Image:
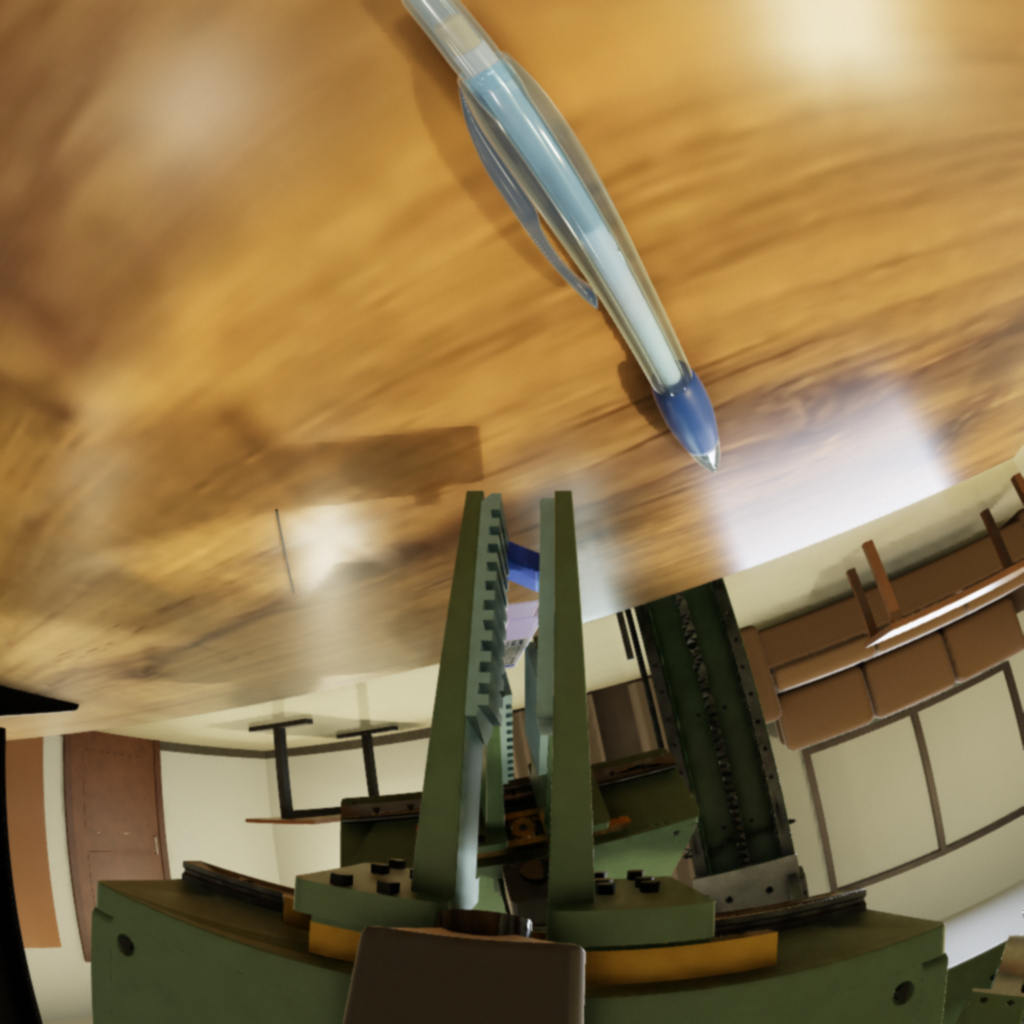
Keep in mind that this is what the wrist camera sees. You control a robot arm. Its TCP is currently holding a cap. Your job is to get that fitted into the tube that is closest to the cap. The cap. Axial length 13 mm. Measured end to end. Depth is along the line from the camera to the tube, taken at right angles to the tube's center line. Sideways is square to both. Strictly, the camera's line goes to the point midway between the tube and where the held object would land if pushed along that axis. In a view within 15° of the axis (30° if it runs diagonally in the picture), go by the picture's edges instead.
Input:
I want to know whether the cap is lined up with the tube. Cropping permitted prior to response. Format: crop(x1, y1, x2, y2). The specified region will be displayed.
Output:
crop(490, 530, 600, 640)
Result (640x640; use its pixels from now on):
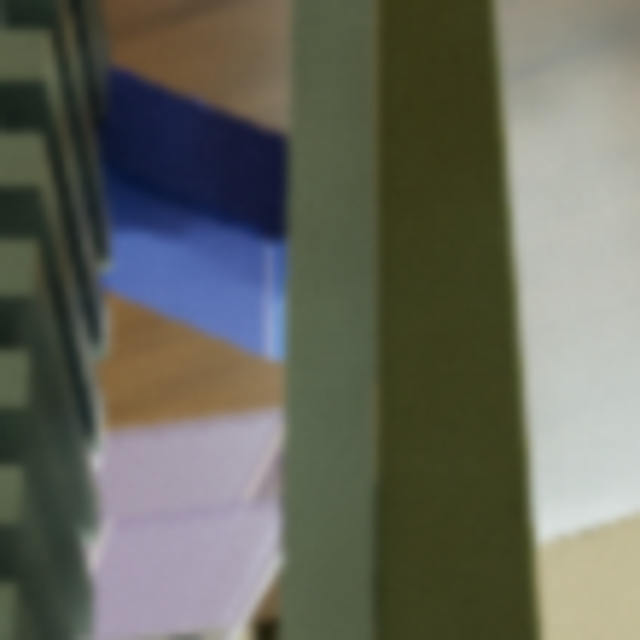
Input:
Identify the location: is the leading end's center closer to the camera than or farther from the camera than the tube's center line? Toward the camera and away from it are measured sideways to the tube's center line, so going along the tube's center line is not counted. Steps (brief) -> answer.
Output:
Leading end at (207, 297), tube at (199, 468)
Gap along the axis ≈ 6.7 mm
Pushed straight in, it lands at (188, 348)
Its miss has a component of 108.2 px farther from the camera
Scale that way ≈ 20.65 px/mm
Offset = 108.2 / 20.65 = 5.2 mm
So: Farther
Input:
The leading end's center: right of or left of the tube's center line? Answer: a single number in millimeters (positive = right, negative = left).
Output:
-2.4
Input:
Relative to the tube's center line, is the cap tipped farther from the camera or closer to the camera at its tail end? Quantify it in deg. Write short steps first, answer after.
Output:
Leading end at (207, 297)
10 mm back along its center line: (193, 181)
If it were straight, that would be at (237, 211)
The difference has a component of 14.5 px farther from the camera
At about 22.37 px/mm, that's 14.5 / 22.37 = 0.6 mm
Its tail end leans asin(0.6 / 10) = 3° that way, so its leading end points closer to the camera
So: 3° farther
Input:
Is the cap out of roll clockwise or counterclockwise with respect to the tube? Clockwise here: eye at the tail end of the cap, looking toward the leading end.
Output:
Clockwise
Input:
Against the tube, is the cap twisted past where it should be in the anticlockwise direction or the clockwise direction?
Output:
clockwise
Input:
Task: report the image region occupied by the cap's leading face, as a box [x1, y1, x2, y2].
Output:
[94, 226, 320, 369]
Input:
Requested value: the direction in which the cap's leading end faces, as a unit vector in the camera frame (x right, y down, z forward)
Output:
[0.08, 0.58, 0.81]
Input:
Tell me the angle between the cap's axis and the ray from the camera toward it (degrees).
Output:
29
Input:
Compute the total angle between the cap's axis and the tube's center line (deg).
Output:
13
